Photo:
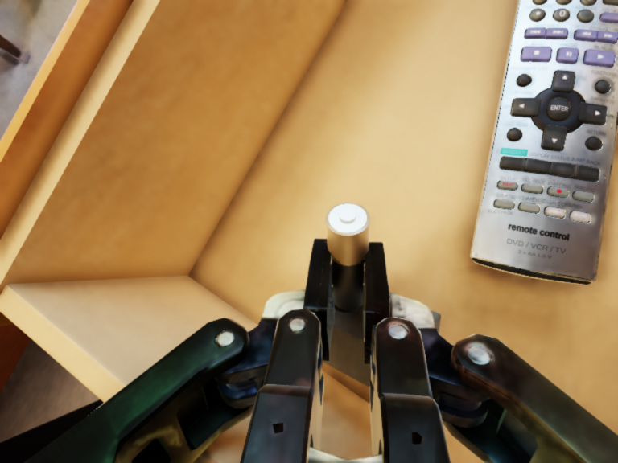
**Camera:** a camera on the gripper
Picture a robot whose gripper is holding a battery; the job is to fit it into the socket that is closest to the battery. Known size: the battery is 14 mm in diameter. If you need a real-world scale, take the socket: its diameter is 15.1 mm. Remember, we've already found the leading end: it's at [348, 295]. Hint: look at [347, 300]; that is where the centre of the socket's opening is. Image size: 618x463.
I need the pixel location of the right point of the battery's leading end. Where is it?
[365, 295]

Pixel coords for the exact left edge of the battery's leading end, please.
[331, 295]

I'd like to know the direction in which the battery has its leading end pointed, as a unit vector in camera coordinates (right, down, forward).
[0.08, 0.64, 0.76]

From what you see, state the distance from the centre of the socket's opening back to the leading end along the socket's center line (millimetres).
3 mm

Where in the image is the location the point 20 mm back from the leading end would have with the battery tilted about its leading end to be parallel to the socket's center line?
[347, 253]

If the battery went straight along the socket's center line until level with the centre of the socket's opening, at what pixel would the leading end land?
[348, 301]

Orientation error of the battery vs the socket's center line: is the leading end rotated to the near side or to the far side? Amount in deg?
far side, 23°

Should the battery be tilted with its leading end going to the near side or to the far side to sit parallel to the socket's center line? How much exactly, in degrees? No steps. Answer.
near side, 23°

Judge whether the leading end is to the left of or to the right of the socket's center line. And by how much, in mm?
0 mm

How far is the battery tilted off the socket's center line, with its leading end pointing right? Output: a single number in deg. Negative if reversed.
0
